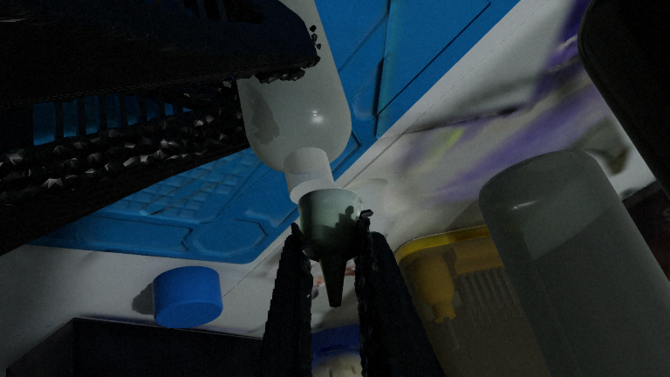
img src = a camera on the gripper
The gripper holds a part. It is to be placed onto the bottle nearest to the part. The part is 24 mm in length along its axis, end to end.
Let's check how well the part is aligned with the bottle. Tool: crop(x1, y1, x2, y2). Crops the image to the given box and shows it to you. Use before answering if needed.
crop(240, 110, 440, 310)
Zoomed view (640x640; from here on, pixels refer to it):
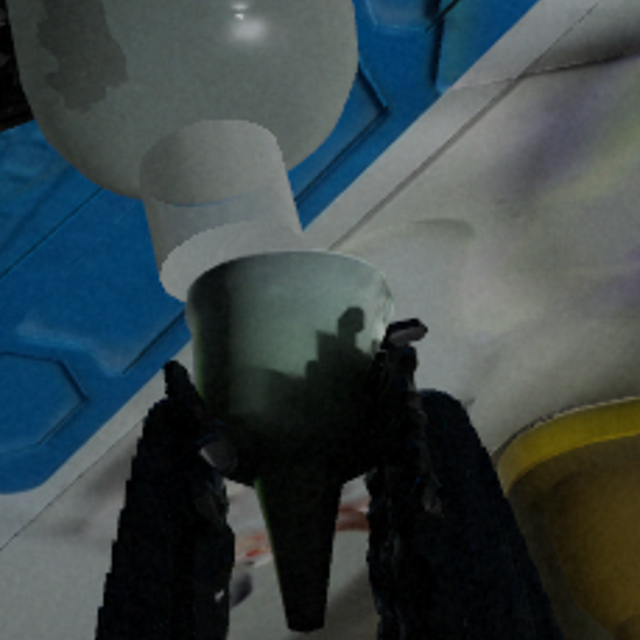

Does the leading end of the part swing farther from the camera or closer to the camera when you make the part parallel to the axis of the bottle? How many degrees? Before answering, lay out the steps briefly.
If it were straight, the part would be seen about 59° from end-on
It's seen about 64° from end-on
Its tail end leans 64 - 59 = 5° farther from the camera, so its leading end points closer to the camera
Answer: 5° farther

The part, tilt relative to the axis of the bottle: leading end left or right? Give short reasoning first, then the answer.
Leading end at [288, 296]
20 mm back along its center line: [304, 569]
If it were straight, that would be at [355, 551]
The difference has a component of 54.1 px left
At about 15.26 px/mm, that's 54.1 / 15.26 = 3.5 mm
Its tail end leans asin(3.5 / 20) = 10° that way, so its leading end points right
Answer: right

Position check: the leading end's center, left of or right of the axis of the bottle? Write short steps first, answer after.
Leading end at [288, 296], bottle at [233, 265]
Gap along the axis ≈ 3.9 mm
Pushed straight on, it lands at [276, 251]
Its miss has a component of 45.4 px right
Scale that way ≈ 13.82 px/mm
Offset = 45.4 / 13.82 = 3.3 mm
Answer: right

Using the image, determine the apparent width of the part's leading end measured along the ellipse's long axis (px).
208

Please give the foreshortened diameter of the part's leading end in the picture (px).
90

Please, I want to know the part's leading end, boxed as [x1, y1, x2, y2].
[184, 248, 392, 339]

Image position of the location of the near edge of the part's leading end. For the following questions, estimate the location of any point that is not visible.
[276, 249]

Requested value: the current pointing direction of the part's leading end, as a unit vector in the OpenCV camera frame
[-0.06, -0.89, 0.45]

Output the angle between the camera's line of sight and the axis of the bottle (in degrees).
58

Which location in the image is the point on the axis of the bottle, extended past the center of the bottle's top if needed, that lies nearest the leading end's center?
[244, 309]

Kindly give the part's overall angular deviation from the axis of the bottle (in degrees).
11
